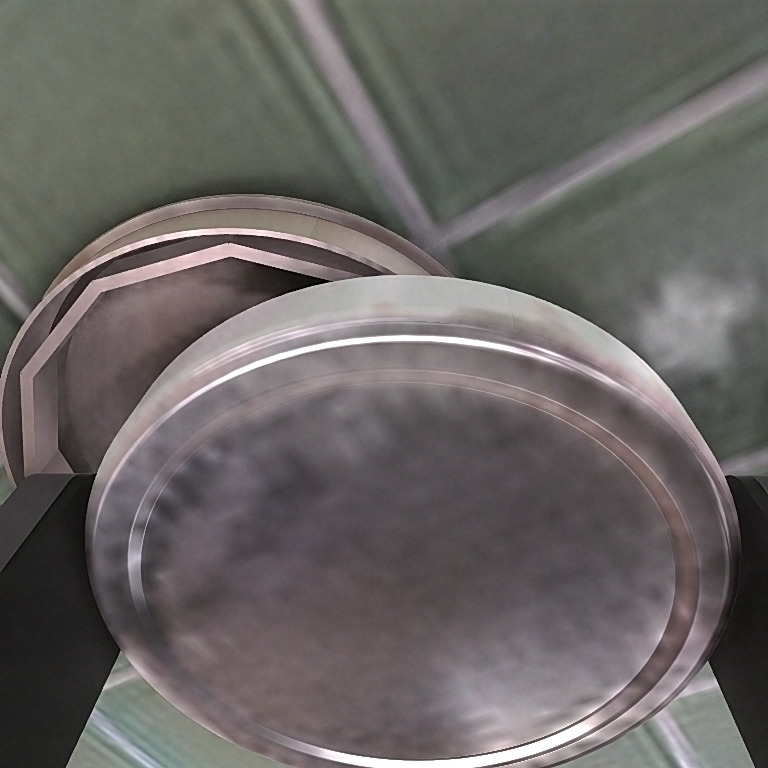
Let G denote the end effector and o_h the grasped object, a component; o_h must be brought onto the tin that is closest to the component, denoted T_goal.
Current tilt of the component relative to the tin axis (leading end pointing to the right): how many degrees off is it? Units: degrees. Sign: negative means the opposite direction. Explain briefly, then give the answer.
Leading end at x=406, y=549
10 mm back along its center line: x=404, y=620
If it were straight, that would be at x=405, y=620
The difference has a component of 1.7 px to the left
At about 9.79 px/mm, that's 1.7 / 9.79 = 0.2 mm
Its rear end leans asin(0.2 / 10) = 1° that way, so its leading end points to the right
Answer: 1
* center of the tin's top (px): x=261, y=481
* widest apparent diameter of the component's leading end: 597 px
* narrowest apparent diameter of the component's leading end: 450 px
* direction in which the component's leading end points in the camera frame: [0.05, -0.50, 0.86]

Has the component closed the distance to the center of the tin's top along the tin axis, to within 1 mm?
no
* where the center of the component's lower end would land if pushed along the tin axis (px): x=406, y=503
